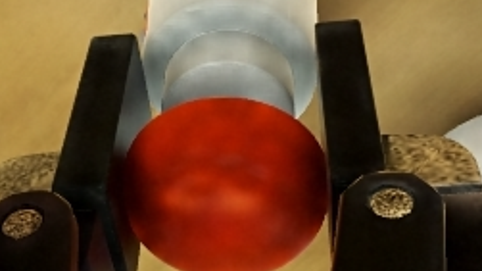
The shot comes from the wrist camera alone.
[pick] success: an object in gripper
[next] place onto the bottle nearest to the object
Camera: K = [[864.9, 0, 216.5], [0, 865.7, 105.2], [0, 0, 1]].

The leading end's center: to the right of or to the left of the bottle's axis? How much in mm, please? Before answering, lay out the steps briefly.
Leading end at x=226, y=175, bottle at x=227, y=119
Gap along the axis ≈ 16.4 mm
Pushed straight on, it lands at x=228, y=107
Its miss has a component of 0.8 px to the right
Scale that way ≈ 6.17 px/mm
Offset = 0.8 / 6.17 = 0.1 mm
Final answer: right, 0.1 mm

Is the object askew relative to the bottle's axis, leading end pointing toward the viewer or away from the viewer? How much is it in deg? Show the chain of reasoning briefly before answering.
If it were straight, the object would be seen about 42° from end-on
It's seen about 43° from end-on
Its tail end leans 43 - 42 = 1° away from the viewer, so its leading end points toward the viewer
Final answer: toward, 1°

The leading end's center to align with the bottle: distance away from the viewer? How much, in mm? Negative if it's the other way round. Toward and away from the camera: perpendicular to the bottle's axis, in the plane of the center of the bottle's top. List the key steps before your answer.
Leading end at x=226, y=175, bottle at x=227, y=119
Gap along the axis ≈ 16.4 mm
Pushed straight on, it lands at x=228, y=107
Its miss has a component of 11.8 px toward the viewer
Scale that way ≈ 4.89 px/mm
Offset = 11.8 / 4.89 = 2.4 mm
Final answer: +2.4

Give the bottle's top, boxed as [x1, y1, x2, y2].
[161, 64, 294, 169]

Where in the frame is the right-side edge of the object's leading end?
x=328, y=179

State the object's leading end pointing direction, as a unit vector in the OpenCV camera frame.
[0.04, -0.62, 0.79]
